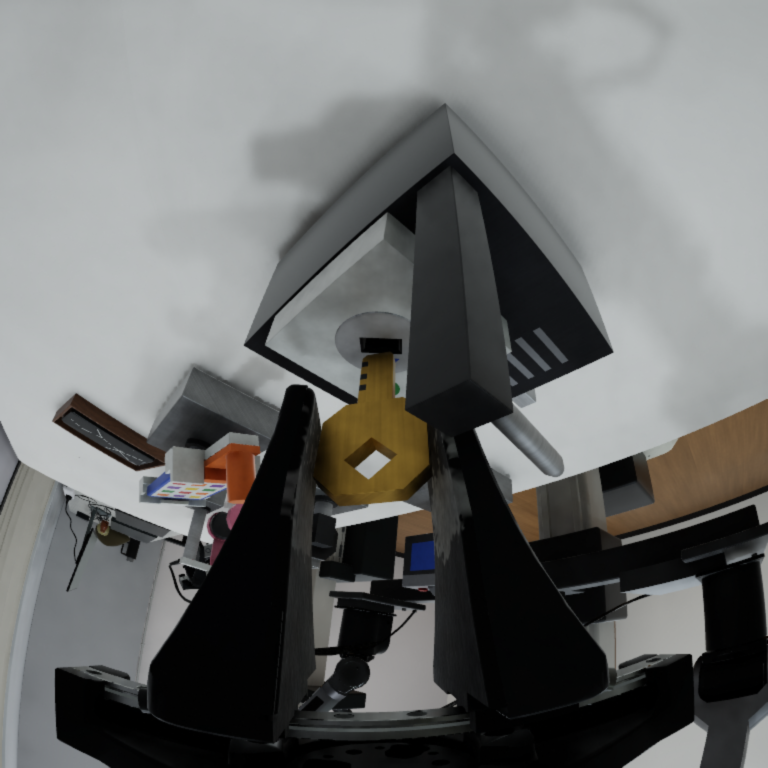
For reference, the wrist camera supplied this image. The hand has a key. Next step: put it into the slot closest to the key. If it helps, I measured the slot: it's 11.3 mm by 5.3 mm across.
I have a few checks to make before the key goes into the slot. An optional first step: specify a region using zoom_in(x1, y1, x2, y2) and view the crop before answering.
zoom_in(320, 310, 490, 480)
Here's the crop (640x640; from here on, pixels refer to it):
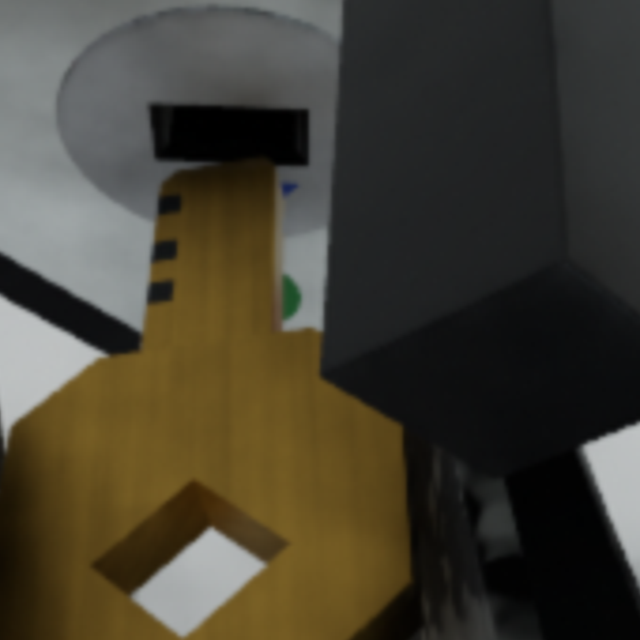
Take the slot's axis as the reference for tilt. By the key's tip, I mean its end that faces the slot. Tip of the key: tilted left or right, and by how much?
Left by 2°
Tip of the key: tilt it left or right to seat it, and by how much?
Right by 2°
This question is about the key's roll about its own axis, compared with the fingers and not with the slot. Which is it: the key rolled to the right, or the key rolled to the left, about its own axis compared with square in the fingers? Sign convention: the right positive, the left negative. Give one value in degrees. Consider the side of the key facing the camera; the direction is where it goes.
-15
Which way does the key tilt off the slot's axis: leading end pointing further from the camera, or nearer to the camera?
further
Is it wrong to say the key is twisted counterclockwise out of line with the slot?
No
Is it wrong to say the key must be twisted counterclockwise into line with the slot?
Yes
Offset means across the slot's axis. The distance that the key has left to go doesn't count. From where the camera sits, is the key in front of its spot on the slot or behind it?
behind
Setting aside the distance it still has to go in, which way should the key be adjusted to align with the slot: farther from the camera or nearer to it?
Nearer
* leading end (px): [223, 171]
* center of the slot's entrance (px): [229, 135]
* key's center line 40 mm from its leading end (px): [200, 531]
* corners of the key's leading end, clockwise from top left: [168, 166], [271, 149], [278, 177], [176, 193]
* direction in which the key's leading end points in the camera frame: [0.03, -0.64, 0.76]
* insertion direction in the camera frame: [0.09, -0.81, 0.58]
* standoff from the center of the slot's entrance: 2 mm
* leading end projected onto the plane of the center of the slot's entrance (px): [225, 155]
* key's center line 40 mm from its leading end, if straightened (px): [171, 606]
